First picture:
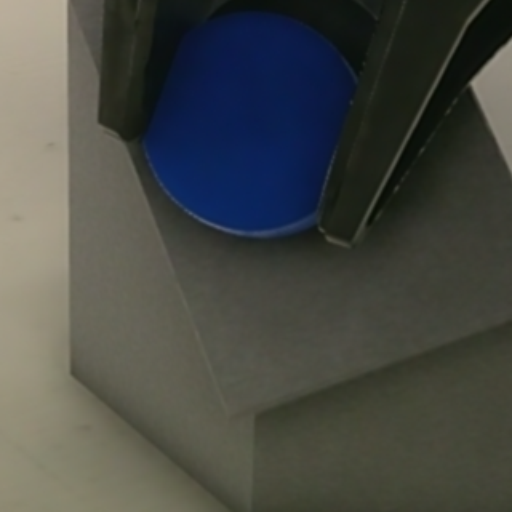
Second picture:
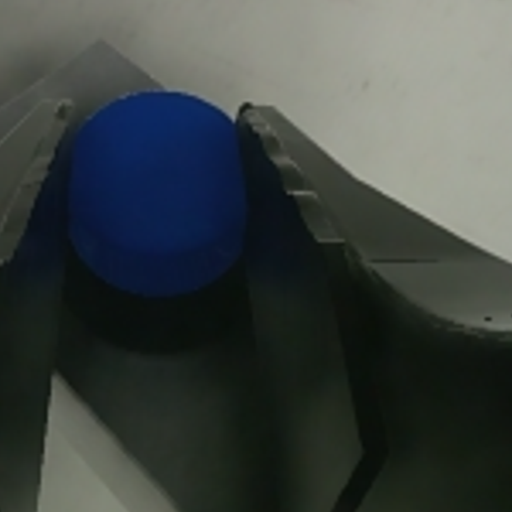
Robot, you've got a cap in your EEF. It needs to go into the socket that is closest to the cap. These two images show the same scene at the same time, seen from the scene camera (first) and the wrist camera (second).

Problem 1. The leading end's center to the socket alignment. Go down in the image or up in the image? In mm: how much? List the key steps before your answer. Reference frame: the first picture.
Leading end at (261, 128), socket at (281, 86)
Gap along the axis ≈ 1.5 mm
Pushed straight in, it lands at (262, 129)
Its miss has a component of 42.6 px down in the image
Scale that way ≈ 6.92 px/mm
Offset = 42.6 / 6.92 = 6.2 mm
Answer: 6.2 mm up
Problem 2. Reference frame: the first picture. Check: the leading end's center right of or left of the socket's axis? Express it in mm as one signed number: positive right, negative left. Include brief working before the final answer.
Leading end at (261, 128), socket at (281, 86)
Gap along the axis ≈ 1.5 mm
Pushed straight in, it lands at (262, 129)
Its miss has a component of 20.7 px left
Scale that way ≈ 6.97 px/mm
Offset = 20.7 / 6.97 = 3.0 mm
Answer: -3.0
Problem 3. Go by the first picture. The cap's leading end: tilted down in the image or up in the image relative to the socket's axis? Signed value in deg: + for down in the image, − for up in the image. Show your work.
Leading end at (261, 128)
10 mm back along its center line: (250, 120)
If it were straight, that would be at (250, 122)
The difference has a component of 1.3 px up in the image
At about 7.26 px/mm, that's 1.3 / 7.26 = 0.2 mm
Its back end leans asin(0.2 / 10) = 1° that way, so its leading end points down in the image
Answer: 1
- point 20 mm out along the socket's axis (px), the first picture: (260, 68)
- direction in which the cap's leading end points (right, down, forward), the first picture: [0.31, 0.21, 0.93]
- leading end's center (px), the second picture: (159, 206)
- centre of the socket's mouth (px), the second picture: (158, 249)
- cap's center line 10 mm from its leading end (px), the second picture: (160, 172)
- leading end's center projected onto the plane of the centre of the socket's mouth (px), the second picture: (159, 211)
